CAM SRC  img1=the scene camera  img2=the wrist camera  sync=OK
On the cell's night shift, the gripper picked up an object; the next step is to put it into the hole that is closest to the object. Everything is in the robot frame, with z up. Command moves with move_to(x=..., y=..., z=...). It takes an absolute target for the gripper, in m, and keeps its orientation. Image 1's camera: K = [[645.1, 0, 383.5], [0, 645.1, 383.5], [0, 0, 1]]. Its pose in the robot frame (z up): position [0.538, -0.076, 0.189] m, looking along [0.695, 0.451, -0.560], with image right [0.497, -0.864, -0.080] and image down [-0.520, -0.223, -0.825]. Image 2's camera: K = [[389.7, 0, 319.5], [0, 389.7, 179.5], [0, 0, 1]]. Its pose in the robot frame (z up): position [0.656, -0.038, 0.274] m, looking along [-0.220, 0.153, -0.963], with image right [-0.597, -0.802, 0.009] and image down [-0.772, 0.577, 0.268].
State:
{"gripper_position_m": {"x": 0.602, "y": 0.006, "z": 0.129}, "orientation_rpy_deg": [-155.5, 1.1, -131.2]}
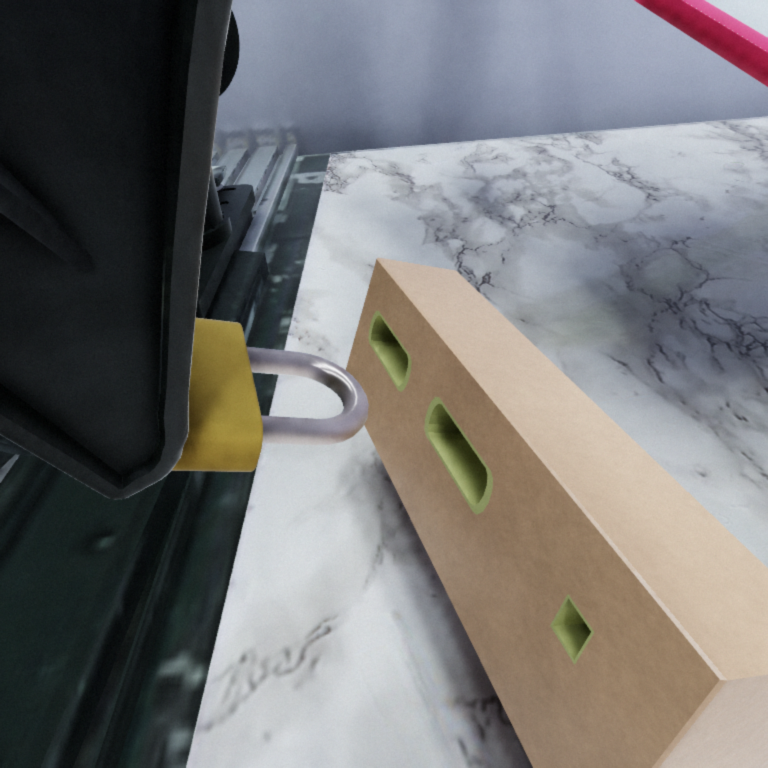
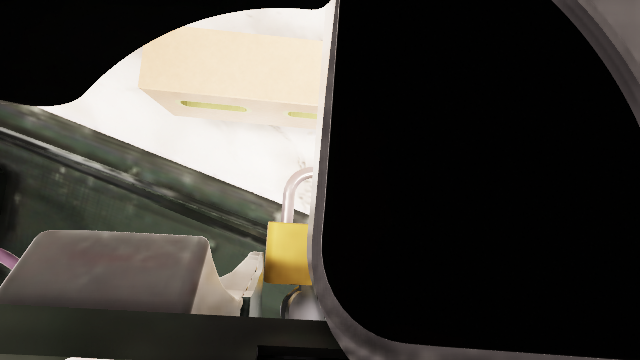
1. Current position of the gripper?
{"x": 0.602, "y": 0.006, "z": 0.129}
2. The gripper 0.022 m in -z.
move_to(x=0.602, y=0.006, z=0.107)
